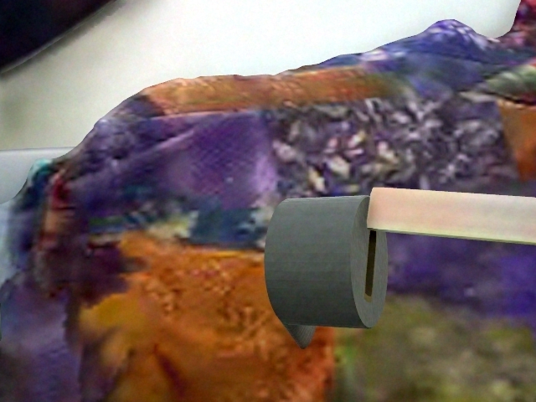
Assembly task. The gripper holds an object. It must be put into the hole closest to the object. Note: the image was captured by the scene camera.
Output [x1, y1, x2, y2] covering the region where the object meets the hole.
[276, 80, 536, 340]
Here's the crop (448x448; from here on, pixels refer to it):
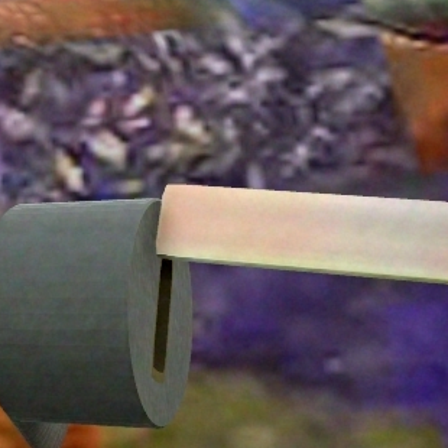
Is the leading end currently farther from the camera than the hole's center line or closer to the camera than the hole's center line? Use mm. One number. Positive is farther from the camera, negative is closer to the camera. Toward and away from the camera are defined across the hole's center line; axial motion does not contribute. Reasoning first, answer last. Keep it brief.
Leading end at (157, 219), hole at (163, 312)
Gap along the axis ≈ 1.0 mm
Pushed straight in, it lands at (153, 219)
Its miss has a component of 7.6 px closer to the camera
Scale that way ≈ 1.33 px/mm
Offset = 7.6 / 1.33 = 5.7 mm
=> -5.7
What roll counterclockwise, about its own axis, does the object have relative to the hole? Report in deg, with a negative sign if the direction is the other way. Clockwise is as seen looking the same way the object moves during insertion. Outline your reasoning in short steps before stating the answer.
Across its leading end, its midline runs from (150, 255) to (164, 185)
Matched to the hole, that would run from (151, 264) to (163, 176)
So it's rolled about 20° clockwise
=> -20
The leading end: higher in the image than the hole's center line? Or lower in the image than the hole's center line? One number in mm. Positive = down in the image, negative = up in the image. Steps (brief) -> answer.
Leading end at (157, 219), hole at (163, 312)
Gap along the axis ≈ 1.0 mm
Pushed straight in, it lands at (153, 219)
Its miss has a component of 92.6 px up in the image
Scale that way ≈ 4.59 px/mm
Offset = 92.6 / 4.59 = 20.2 mm
=> -20.2
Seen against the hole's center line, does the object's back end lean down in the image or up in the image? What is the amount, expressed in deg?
Down, 6°
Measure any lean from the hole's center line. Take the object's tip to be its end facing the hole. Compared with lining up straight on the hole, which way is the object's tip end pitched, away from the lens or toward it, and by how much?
Toward the lens, 9°
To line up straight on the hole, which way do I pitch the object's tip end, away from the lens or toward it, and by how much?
Away from the lens, 9°
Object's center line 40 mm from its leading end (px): (353, 234)
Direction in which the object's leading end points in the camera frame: [-0.95, -0.07, 0.30]
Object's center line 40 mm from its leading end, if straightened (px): (352, 213)
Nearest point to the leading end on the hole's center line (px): (167, 312)
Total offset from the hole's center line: 21.0 mm
